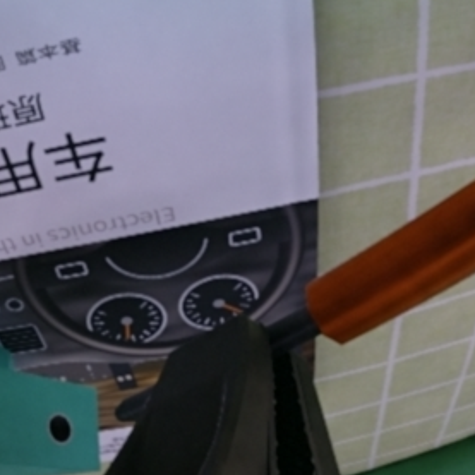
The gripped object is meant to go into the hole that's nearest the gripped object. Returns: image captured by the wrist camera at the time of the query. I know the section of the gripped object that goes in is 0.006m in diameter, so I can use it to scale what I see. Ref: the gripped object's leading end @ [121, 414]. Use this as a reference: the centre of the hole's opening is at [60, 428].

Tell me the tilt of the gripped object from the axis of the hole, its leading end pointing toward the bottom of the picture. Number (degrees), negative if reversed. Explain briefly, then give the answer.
Leading end at [121, 414]
50 mm back along its center line: [284, 334]
If it were straight, that would be at [312, 361]
The difference has a component of 33.1 px toward the top of the picture
At about 5.33 px/mm, that's 33.1 / 5.33 = 6.2 mm
Its rear end leans asin(6.2 / 50) = 7° that way, so its leading end points toward the bottom of the picture
=> 7
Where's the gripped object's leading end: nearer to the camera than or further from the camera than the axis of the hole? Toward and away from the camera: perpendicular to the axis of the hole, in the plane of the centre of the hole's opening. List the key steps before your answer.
Leading end at [121, 414], hole at [60, 428]
Gap along the axis ≈ 19.2 mm
Pushed straight in, it lands at [68, 426]
Its miss has a component of 8.3 px further from the camera
Scale that way ≈ 2.91 px/mm
Offset = 8.3 / 2.91 = 2.9 mm
=> further
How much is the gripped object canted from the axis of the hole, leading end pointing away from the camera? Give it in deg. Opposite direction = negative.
7
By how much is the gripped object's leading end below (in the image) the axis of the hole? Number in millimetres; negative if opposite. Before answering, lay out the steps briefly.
Leading end at [121, 414], hole at [60, 428]
Gap along the axis ≈ 19.2 mm
Pushed straight in, it lands at [68, 426]
Its miss has a component of 1.0 px toward the top of the picture
Scale that way ≈ 3.87 px/mm
Offset = 1.0 / 3.87 = 0.3 mm
=> -0.3
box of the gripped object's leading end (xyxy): [113, 404, 129, 423]
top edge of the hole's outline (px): [57, 415]
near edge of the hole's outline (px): [49, 430]
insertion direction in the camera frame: [-0.78, 0.40, 0.49]
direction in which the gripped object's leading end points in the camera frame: [-0.66, 0.52, 0.54]
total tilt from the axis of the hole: 10°
